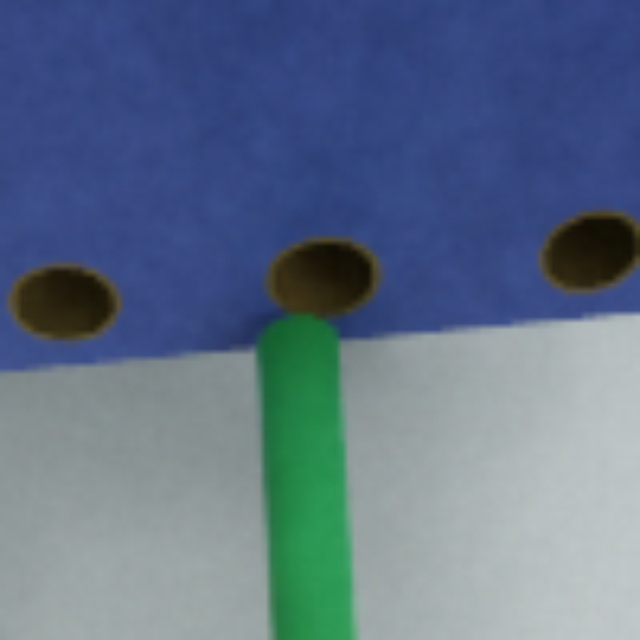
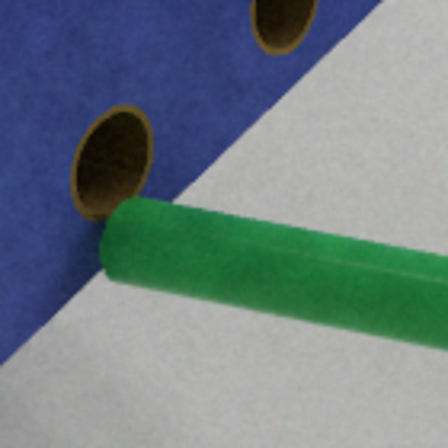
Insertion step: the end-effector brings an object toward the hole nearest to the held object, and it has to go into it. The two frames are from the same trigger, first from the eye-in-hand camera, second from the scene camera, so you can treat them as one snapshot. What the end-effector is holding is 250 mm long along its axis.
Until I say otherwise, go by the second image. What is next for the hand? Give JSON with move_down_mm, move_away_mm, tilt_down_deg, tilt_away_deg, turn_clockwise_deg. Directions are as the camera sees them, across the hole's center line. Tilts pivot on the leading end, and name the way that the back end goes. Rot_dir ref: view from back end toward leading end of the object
{"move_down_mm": -6.3, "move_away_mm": -2.2, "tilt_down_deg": 3, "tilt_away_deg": 1, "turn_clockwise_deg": 0}
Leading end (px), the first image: (297, 345)
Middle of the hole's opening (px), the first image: (322, 278)
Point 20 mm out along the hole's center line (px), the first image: (324, 439)
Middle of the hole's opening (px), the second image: (112, 163)
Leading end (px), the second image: (130, 240)
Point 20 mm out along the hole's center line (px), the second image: (291, 210)
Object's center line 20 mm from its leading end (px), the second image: (310, 278)
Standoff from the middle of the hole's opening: 2.5 mm
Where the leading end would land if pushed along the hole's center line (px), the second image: (108, 234)
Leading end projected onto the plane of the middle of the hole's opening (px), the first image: (297, 326)
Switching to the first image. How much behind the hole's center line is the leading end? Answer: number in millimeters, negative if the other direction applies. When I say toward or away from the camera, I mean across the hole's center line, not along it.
6.1
